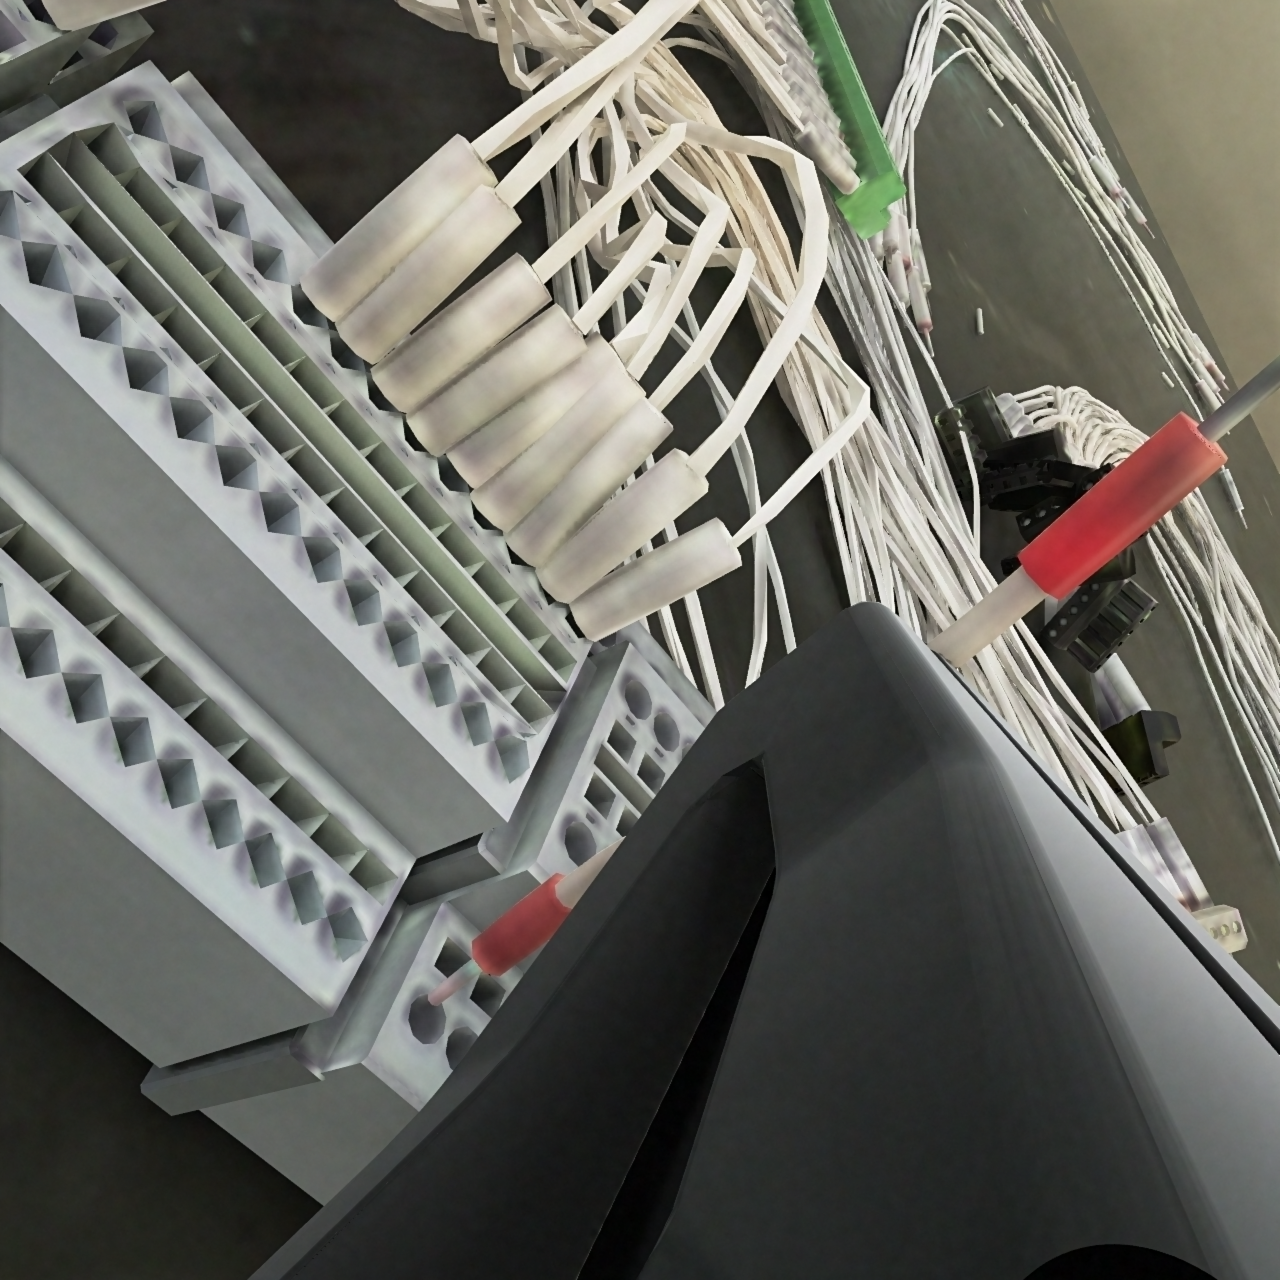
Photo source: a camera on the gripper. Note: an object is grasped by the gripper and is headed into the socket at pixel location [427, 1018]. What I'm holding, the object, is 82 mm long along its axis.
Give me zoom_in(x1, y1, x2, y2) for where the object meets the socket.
zoom_in(170, 620, 830, 1280)
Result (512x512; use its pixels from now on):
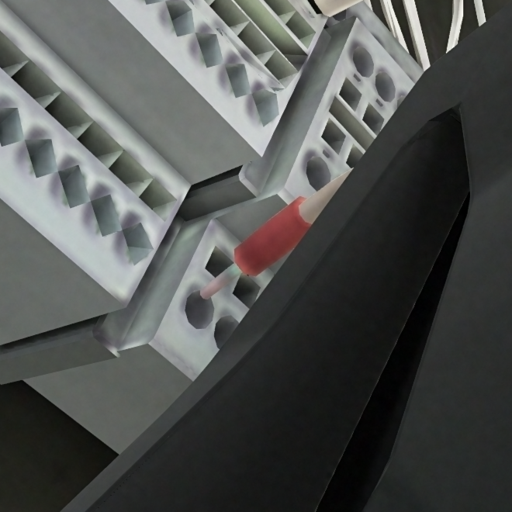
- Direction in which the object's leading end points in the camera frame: [-0.64, 0.56, 0.53]
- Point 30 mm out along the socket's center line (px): [397, 254]

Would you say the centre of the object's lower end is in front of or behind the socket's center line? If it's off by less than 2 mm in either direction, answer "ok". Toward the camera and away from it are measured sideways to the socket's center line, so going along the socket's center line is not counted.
In front

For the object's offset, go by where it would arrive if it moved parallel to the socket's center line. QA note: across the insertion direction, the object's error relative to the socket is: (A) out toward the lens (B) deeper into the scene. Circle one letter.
A
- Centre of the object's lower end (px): [204, 294]
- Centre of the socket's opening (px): [199, 309]

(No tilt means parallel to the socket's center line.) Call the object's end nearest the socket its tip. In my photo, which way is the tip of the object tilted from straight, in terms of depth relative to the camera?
Away from the camera

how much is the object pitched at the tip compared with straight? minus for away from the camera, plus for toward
-3°
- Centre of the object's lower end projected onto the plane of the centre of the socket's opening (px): [144, 311]
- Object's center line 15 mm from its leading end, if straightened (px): [306, 264]

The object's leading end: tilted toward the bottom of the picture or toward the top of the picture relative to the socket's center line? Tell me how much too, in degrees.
Down, 14 deg

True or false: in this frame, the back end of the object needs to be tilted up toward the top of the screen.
False
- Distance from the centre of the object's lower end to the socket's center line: 8.0 mm
